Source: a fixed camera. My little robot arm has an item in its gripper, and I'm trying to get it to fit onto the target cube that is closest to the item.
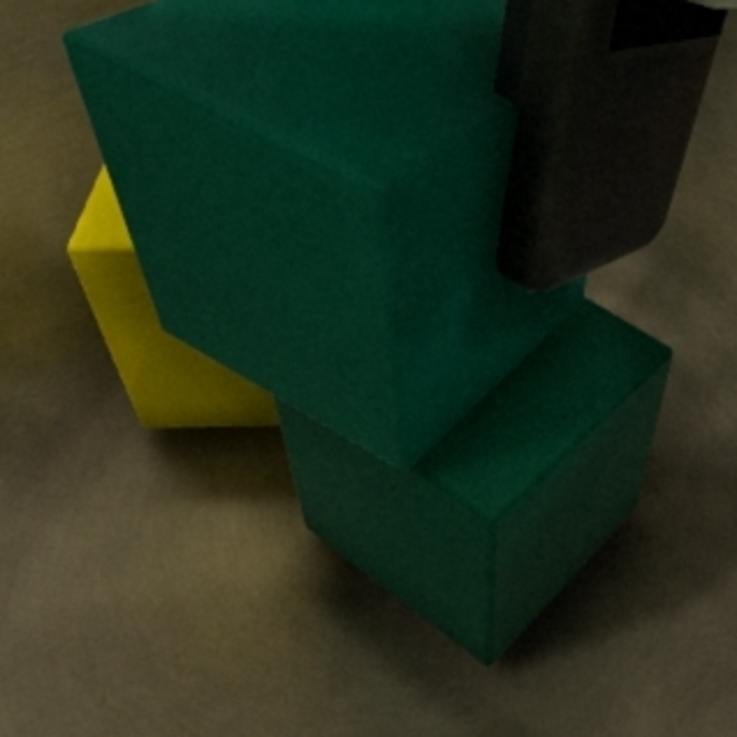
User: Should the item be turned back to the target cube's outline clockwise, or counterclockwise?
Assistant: clockwise
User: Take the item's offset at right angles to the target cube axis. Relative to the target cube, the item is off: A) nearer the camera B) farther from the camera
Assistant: B
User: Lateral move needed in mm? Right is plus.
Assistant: 9 mm
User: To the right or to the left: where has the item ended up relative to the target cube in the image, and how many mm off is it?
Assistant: To the left, 9 mm
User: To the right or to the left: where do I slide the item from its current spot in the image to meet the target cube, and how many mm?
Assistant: To the right, 9 mm
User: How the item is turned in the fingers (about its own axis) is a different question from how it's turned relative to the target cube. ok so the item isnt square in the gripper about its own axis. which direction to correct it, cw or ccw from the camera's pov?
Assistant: cw
